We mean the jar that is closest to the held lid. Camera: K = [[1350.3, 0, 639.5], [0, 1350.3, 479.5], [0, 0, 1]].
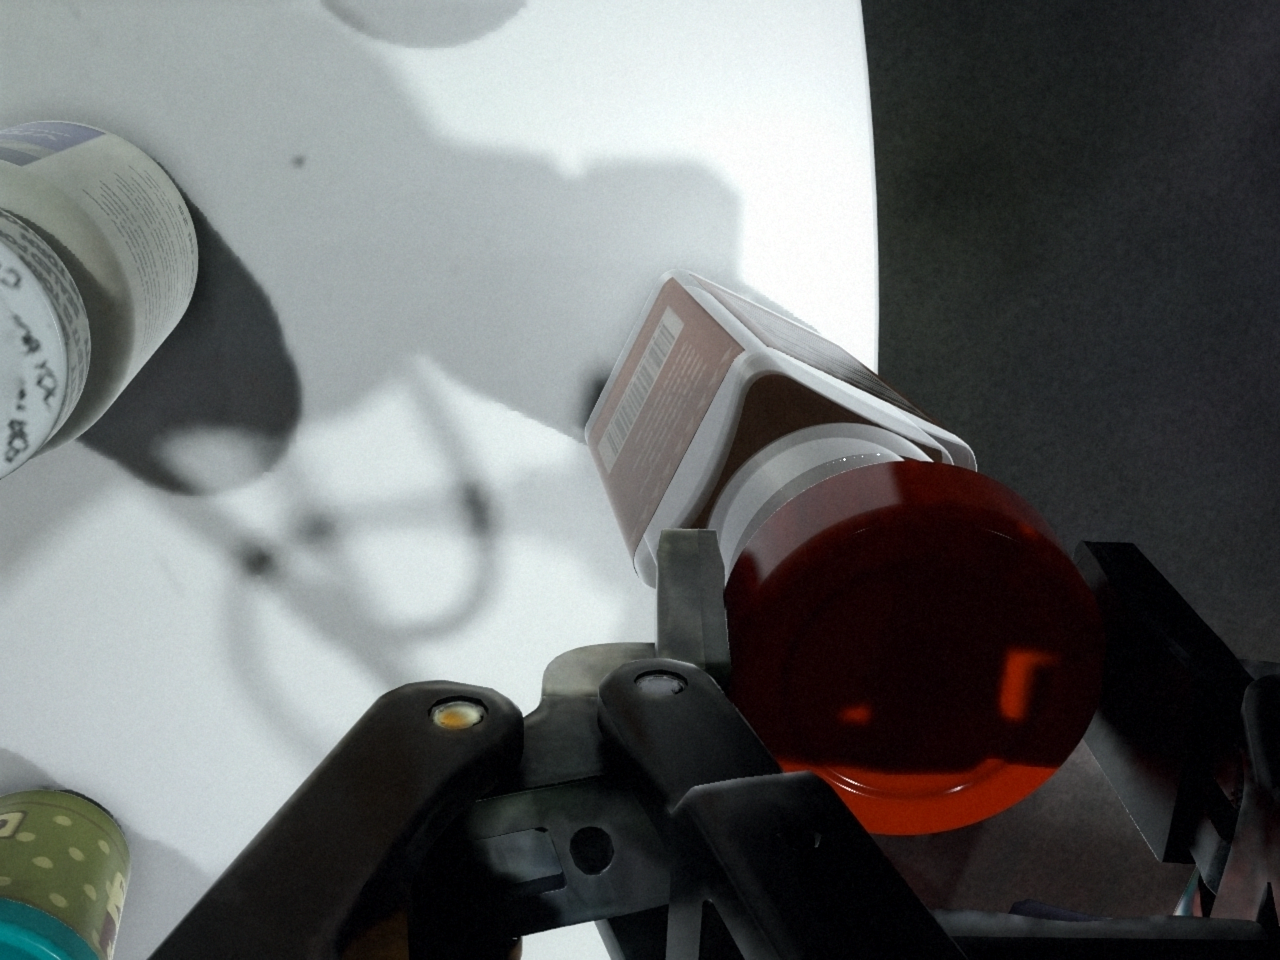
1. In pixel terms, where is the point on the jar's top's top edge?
(870, 453)
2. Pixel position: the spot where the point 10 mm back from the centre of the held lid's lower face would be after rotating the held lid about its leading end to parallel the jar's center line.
(923, 660)
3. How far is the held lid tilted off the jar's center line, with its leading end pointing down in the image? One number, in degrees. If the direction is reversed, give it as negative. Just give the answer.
-4
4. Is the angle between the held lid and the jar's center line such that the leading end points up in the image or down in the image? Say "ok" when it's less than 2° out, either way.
Up
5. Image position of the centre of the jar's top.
(862, 588)
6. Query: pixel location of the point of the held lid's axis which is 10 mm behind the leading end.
(911, 665)
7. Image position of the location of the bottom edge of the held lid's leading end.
(883, 776)
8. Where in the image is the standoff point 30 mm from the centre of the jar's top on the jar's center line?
(941, 689)
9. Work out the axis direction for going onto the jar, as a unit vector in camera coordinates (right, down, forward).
[-0.15, -0.31, 0.94]
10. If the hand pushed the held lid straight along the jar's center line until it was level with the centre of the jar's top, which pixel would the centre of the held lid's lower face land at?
(858, 577)
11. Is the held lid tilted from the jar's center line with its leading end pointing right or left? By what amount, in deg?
Right, 8°
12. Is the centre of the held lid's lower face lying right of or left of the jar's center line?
Left
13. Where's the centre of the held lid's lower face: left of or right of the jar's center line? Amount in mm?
Left, 0.8 mm
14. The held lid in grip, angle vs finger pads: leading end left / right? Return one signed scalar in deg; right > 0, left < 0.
0
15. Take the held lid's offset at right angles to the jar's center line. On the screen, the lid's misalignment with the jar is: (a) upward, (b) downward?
(a) upward
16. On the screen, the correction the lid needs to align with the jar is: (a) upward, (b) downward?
(b) downward
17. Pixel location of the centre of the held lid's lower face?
(895, 625)
